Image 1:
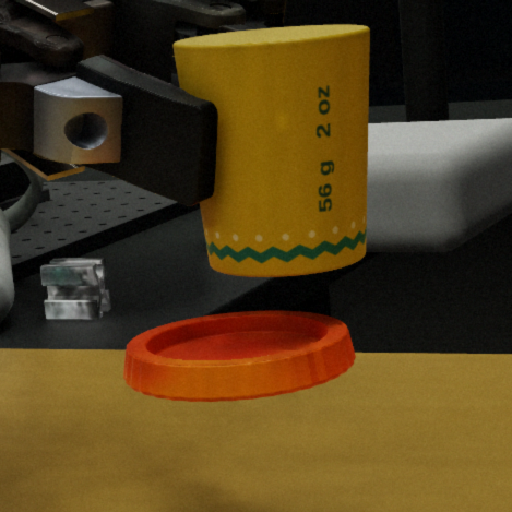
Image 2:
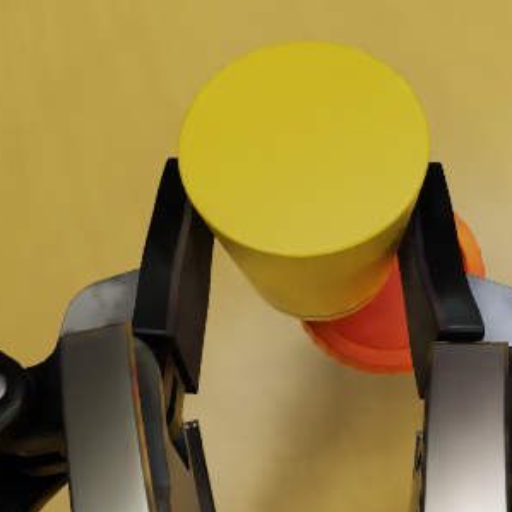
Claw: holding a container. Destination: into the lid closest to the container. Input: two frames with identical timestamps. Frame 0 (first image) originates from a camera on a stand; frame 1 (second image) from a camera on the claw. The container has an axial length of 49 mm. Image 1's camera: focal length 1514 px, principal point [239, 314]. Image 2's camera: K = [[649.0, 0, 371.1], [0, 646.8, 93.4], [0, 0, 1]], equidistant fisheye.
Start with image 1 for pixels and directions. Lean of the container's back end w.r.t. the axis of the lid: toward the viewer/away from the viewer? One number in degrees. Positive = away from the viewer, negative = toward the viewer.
-1.6
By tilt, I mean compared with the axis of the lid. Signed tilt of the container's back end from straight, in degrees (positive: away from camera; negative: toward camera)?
-1.6°
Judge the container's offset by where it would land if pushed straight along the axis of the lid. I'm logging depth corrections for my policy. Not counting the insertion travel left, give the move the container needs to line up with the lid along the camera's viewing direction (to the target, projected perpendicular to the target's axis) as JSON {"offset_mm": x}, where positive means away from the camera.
{"offset_mm": -10.9}
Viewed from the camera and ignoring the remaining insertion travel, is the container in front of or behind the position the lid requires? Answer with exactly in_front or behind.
behind
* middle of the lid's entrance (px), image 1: [236, 336]
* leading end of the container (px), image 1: [287, 259]
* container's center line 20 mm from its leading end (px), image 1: [280, 169]
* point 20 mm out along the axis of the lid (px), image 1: [228, 244]
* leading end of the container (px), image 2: [317, 249]
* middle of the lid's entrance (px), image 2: [388, 272]
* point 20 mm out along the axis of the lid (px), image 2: [391, 243]
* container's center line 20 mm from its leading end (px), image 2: [312, 212]
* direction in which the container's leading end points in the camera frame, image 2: [-0.02, 0.59, 0.81]
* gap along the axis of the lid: 13.7 mm
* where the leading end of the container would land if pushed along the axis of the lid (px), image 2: [321, 269]
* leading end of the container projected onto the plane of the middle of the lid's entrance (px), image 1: [292, 319]
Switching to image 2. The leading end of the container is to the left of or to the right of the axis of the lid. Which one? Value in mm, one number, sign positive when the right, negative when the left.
-16.5
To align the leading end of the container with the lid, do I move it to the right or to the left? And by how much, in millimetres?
16.5 mm right
